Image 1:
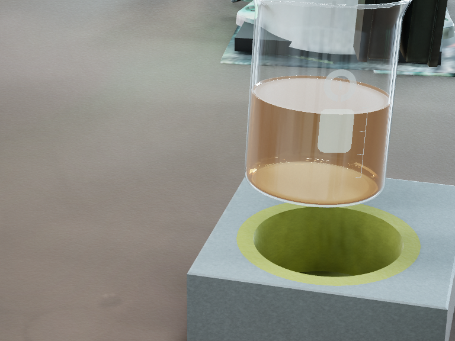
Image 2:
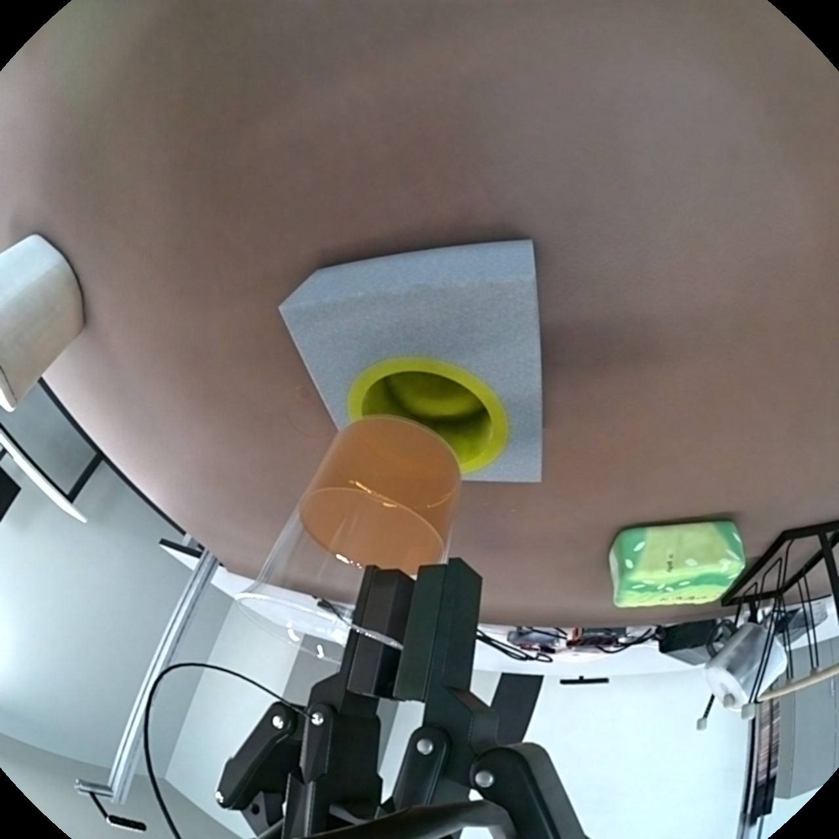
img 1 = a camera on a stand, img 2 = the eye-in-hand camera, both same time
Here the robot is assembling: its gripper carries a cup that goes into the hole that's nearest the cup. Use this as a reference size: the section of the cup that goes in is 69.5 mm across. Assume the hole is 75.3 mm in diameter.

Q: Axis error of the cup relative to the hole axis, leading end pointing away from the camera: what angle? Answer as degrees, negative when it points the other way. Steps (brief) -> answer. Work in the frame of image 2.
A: Leading end at (396, 463)
50 mm back along its center line: (366, 544)
If it were straight, that would be at (367, 549)
The difference has a component of 4.0 px nearer to the camera
At about 0.83 px/mm, that's 4.0 / 0.83 = 4.8 mm
Its tail end leans asin(4.8 / 50) = 6° that way, so its leading end points further from the camera
=> +6
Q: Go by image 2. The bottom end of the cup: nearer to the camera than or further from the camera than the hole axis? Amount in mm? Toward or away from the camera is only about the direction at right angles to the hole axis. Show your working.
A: Image 2: leading end at (396, 463), hole at (425, 424)
Image 1: leading end at (313, 185), hole at (328, 239)
Let g be the gap along the axis, d the offset away from image 2's camera, and s the offset to the right in image 2
s ≈ -8.1 mm
In image 2 it looks 23.3 mm out along the axis: 0.74 g + 0.67 d + 0.02 s = 23.3
In image 1 it looks 26.6 mm out along the axis: 0.89 g - 0.38 d - 0.27 s = 26.6
Solving: g = 28.8 mm, d = 3.2 mm
=> 3.2 mm further
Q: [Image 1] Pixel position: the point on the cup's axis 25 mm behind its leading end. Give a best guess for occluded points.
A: (317, 137)
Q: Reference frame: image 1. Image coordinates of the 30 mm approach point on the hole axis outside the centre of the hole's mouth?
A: (330, 185)
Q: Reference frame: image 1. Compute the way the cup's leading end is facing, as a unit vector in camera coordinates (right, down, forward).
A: [-0.06, 0.94, 0.33]
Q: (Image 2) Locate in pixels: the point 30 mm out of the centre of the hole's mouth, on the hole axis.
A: (412, 466)
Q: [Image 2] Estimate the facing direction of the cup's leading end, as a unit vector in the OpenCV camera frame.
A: [0.22, -0.63, 0.74]
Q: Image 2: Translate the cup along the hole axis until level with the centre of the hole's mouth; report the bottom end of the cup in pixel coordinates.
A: (410, 423)
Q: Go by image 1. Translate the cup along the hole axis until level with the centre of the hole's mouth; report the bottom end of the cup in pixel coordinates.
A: (311, 236)
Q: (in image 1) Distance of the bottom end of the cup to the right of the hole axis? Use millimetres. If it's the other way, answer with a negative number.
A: -8.4
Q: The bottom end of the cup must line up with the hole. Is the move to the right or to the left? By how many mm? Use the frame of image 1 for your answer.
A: 8.4 mm right
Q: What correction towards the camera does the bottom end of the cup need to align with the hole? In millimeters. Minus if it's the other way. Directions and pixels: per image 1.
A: +2.3
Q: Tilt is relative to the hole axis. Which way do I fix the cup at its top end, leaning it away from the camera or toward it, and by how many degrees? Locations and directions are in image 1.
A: Toward the camera, 5°
